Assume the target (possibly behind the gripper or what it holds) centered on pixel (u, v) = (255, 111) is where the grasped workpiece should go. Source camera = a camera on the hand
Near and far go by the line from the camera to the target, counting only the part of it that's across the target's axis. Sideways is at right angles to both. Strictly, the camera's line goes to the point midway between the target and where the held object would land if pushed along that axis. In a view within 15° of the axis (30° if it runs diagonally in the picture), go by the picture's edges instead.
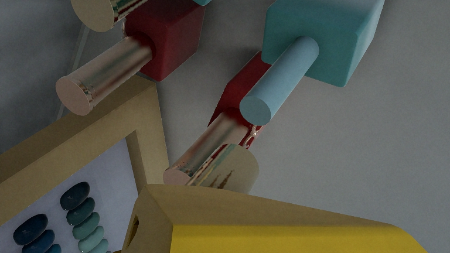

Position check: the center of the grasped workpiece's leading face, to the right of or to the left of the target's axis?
Right
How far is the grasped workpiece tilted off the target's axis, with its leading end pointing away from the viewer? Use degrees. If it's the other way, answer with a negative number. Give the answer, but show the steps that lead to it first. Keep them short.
If it were straight, the grasped workpiece would be seen about 51° from end-on
It's seen about 36° from end-on
Its tail end leans 51 - 36 = 15° toward the viewer, so its leading end points away from the viewer
Final answer: 15
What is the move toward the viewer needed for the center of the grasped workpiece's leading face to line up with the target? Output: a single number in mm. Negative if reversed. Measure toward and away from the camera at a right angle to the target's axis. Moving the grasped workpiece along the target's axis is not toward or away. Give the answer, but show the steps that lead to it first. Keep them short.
Leading end at (234, 166), target at (255, 111)
Gap along the axis ≈ 16.4 mm
Pushed straight on, it lands at (263, 128)
Its miss has a component of 8.9 px away from the viewer
Scale that way ≈ 2.7 px/mm
Offset = 8.9 / 2.7 = 3.3 mm
Final answer: 3.3
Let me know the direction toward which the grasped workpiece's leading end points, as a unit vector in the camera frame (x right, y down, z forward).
[0.36, -0.41, 0.84]
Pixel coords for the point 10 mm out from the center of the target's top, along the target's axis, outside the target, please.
(237, 132)
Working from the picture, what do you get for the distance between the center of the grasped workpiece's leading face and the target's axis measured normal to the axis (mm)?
5.6 mm
